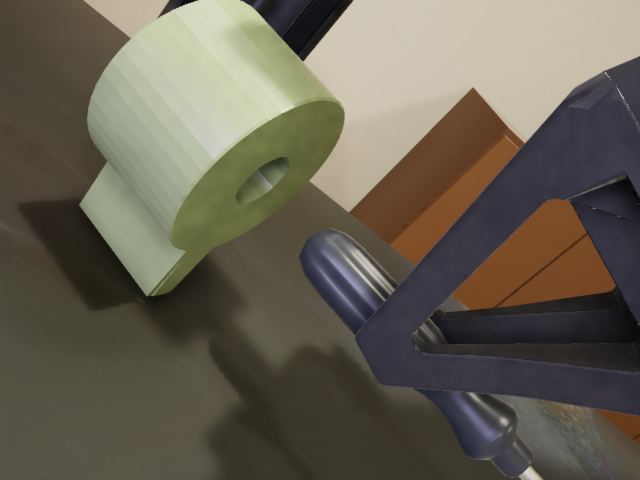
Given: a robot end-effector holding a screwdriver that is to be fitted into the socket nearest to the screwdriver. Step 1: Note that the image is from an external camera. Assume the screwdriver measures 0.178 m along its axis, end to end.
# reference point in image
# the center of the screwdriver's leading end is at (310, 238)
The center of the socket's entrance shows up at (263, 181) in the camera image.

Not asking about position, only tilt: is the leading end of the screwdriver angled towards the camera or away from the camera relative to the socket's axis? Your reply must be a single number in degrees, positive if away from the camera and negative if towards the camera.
-4
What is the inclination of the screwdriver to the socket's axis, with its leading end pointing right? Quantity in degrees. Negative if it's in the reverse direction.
-2
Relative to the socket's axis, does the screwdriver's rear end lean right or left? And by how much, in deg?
Right, 2°
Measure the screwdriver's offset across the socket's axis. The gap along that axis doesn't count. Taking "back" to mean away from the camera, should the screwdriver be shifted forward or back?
forward
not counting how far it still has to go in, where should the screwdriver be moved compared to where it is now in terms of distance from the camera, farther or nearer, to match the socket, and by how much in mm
nearer, 5.3 mm
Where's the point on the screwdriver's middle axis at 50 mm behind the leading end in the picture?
(437, 376)
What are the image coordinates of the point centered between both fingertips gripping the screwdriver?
(378, 344)
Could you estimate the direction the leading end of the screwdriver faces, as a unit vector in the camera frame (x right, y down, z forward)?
[-0.67, -0.73, 0.13]
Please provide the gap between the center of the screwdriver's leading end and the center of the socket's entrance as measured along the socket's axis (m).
0.0196 m
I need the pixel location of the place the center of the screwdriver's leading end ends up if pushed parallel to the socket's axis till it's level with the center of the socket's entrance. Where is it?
(266, 186)
